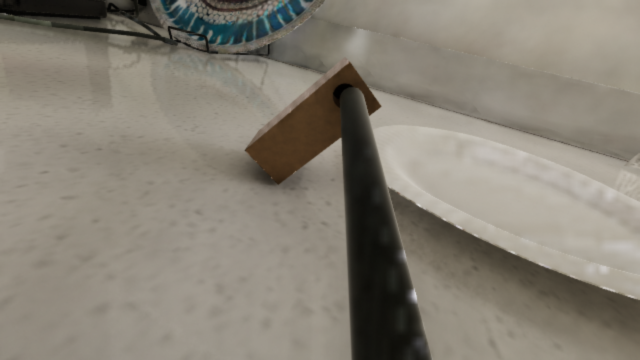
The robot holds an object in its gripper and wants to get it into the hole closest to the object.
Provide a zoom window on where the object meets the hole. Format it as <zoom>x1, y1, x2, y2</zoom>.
<zoom>300, 50, 400, 150</zoom>
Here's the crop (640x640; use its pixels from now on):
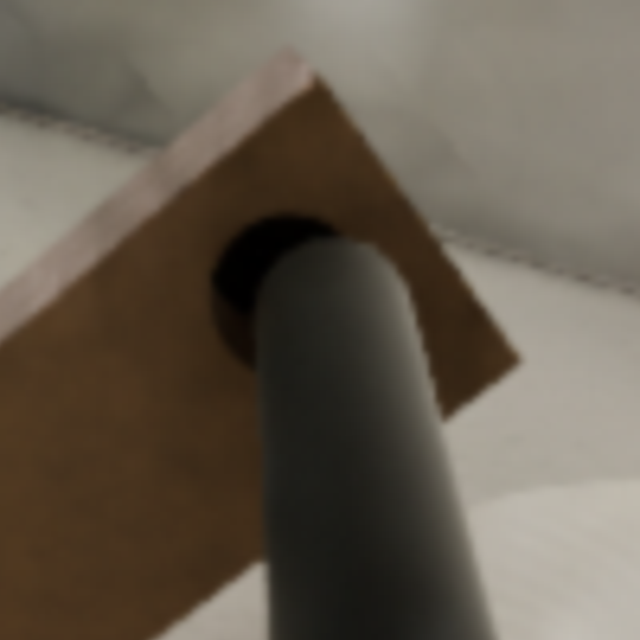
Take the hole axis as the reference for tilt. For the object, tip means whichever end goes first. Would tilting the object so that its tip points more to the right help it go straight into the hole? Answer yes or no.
no
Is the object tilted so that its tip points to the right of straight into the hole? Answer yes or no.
yes
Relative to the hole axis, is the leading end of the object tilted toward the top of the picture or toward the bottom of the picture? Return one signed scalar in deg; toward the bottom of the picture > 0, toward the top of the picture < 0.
-7
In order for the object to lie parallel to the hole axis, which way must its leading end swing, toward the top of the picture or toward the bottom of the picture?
Down
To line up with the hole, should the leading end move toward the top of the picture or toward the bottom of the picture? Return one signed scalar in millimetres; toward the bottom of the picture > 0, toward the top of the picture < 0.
1
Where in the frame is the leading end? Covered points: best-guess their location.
[331, 315]
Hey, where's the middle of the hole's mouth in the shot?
[289, 298]
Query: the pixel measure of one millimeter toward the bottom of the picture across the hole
14.9
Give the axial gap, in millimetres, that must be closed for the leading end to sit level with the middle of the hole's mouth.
Can't tell exactly from nearly end-on: roughly 4 to 18 mm. A side view would help.
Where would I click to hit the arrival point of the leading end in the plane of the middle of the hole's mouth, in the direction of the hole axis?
[320, 288]
